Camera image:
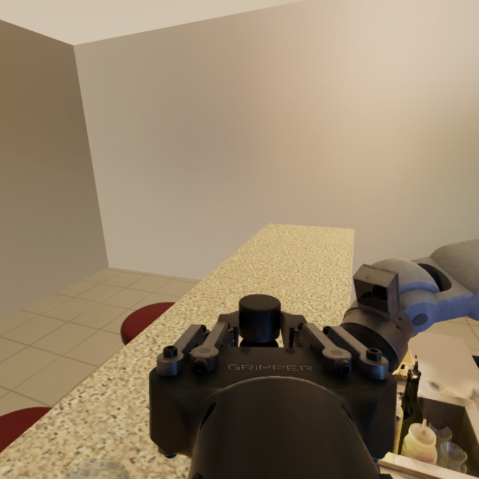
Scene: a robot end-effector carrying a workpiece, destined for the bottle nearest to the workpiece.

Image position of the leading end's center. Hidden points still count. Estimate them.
(259, 331)

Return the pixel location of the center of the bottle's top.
(259, 345)

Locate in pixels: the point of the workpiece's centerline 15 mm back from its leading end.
(259, 312)

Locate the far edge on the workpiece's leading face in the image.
(258, 321)

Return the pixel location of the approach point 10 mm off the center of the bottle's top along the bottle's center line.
(258, 333)

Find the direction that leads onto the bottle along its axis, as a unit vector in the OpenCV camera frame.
[0.03, 0.96, 0.29]

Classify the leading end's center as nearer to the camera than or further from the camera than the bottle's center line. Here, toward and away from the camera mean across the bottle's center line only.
further

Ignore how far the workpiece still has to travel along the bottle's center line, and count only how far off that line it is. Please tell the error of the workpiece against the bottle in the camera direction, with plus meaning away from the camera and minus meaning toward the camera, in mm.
+12 mm

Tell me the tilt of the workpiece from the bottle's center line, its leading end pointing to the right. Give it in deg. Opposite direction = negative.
-2

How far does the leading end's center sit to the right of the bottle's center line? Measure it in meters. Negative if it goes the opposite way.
0.000
